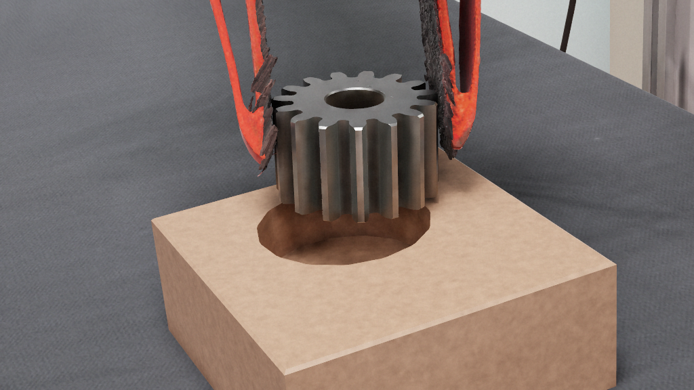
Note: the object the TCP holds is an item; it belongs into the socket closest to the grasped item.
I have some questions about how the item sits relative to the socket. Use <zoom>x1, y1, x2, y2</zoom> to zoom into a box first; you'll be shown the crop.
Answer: <zoom>190, 0, 510, 320</zoom>
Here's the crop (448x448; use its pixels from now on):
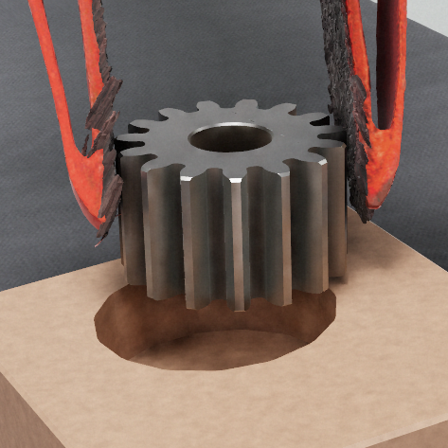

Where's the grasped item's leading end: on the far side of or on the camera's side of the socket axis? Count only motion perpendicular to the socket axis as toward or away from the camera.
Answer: far side

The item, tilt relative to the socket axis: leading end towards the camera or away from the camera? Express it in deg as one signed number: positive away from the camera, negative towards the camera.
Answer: -1

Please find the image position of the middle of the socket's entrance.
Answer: (215, 312)

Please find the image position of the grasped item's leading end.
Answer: (234, 264)

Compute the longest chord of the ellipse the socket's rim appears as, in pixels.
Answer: 243 px

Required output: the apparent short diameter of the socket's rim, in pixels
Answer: 109 px

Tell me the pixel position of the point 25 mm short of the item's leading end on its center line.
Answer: (230, 138)

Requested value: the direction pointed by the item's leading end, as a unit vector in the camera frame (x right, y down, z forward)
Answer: [0.03, 0.91, 0.41]

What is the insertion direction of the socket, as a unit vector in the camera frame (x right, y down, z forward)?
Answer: [0.08, 0.90, 0.43]

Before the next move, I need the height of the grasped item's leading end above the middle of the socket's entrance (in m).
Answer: 0.0029 m

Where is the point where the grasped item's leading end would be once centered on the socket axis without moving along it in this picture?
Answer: (213, 297)

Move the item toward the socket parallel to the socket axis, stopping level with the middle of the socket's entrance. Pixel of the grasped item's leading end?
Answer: (236, 278)
